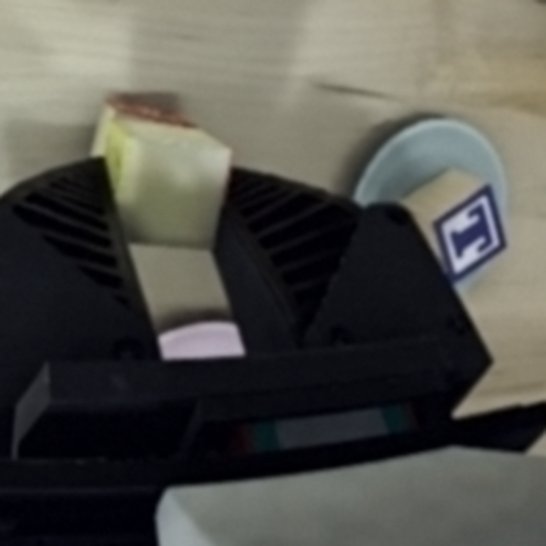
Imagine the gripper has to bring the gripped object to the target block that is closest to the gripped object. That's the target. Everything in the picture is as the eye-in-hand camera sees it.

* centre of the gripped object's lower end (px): (149, 170)
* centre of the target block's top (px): (146, 163)
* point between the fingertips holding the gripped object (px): (155, 160)
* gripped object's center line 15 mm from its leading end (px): (160, 182)
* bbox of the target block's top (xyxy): [91, 107, 201, 217]
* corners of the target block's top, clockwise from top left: (114, 107), (201, 127), (177, 217), (91, 199)
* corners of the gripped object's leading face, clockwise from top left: (108, 117), (203, 129), (186, 219), (94, 210)
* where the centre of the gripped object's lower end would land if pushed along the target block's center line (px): (144, 164)
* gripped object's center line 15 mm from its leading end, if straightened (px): (158, 180)

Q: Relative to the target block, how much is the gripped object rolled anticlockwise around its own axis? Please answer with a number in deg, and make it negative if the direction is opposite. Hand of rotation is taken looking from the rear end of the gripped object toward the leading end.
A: 5.4

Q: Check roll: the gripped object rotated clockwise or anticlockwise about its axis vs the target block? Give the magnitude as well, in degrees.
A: 5.4° anticlockwise

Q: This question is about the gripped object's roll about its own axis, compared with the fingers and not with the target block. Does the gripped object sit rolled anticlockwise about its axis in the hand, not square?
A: no

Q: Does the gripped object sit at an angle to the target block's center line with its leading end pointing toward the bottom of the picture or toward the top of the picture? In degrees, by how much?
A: 2.2° up

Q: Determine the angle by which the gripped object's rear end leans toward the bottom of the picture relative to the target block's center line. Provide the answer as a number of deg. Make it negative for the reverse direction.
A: 2.2
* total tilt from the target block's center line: 3.6°
